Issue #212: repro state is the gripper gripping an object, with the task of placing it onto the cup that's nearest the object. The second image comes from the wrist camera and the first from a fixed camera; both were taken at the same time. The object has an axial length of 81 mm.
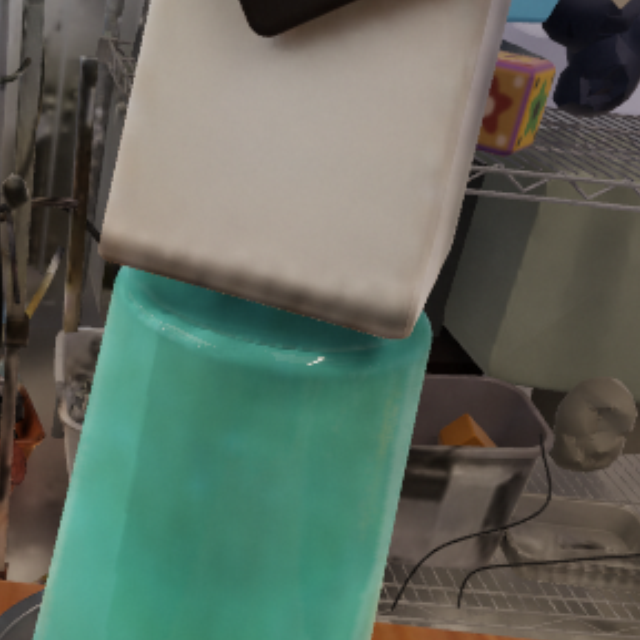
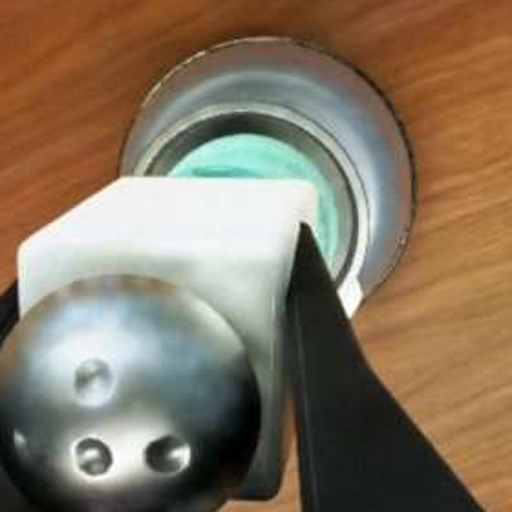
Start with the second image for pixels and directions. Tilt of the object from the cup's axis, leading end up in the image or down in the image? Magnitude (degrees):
Up, 1°
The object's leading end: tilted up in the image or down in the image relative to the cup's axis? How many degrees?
Up, 1°
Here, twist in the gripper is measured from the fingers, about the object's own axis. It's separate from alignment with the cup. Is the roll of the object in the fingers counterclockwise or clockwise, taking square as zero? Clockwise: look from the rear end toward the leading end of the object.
Clockwise
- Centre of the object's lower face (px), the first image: (283, 253)
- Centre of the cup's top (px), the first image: (273, 290)
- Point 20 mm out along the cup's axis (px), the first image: (308, 127)
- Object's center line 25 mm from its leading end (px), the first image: (331, 40)
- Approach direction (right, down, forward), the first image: [-0.10, 0.88, 0.46]
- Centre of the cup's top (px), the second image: (216, 271)
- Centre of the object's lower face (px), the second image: (215, 276)
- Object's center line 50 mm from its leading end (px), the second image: (161, 354)
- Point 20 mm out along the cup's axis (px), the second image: (202, 292)
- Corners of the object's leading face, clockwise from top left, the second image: (117, 175), (318, 178), (312, 375), (120, 367)
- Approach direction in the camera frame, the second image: [0.04, -0.18, 0.98]
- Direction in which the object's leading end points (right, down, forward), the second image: [0.05, -0.19, 0.98]
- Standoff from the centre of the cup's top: 5 mm
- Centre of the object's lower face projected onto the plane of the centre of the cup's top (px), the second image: (218, 271)
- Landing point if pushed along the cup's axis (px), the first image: (275, 289)
